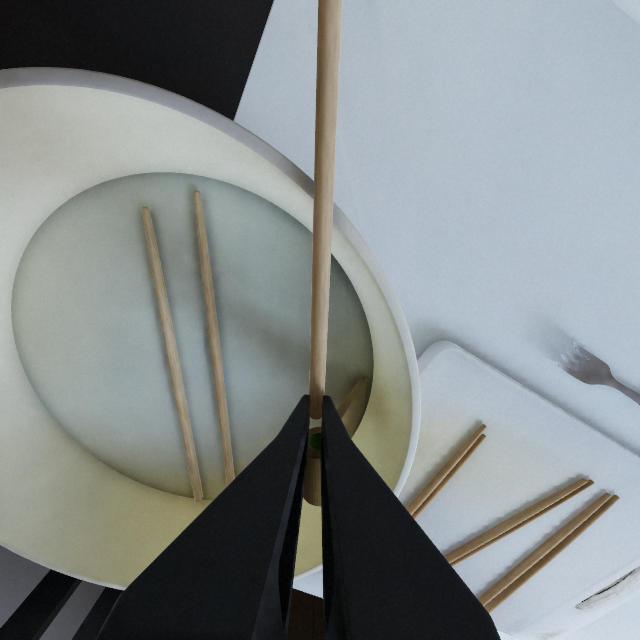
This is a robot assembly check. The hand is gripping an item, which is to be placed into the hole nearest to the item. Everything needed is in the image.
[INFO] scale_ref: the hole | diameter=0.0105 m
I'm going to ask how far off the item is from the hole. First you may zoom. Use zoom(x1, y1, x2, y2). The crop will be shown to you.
zoom(250, 370, 370, 490)
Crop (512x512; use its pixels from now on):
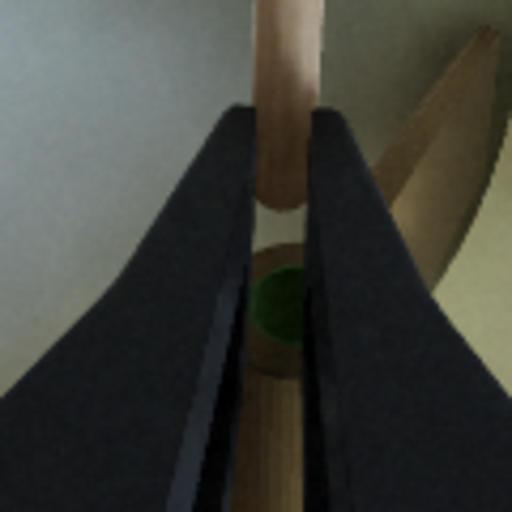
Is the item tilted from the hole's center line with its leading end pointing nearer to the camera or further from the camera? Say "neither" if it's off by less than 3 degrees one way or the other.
neither
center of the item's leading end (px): x=281, y=193
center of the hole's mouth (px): x=299, y=303
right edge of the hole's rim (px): x=346, y=305
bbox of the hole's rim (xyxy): [253, 267, 345, 342]
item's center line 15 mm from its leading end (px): x=285, y=73
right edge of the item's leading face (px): x=313, y=194
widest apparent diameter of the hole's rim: 93 px
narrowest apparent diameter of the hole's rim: 74 px
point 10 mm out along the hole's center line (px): x=302, y=231
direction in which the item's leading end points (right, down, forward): [-0.03, 0.95, 0.30]
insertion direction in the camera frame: [-0.03, 0.95, 0.30]
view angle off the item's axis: 50 degrees
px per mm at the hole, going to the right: 8.8
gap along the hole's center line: 15.1 mm
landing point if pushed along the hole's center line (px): x=278, y=303
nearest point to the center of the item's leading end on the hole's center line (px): x=303, y=193
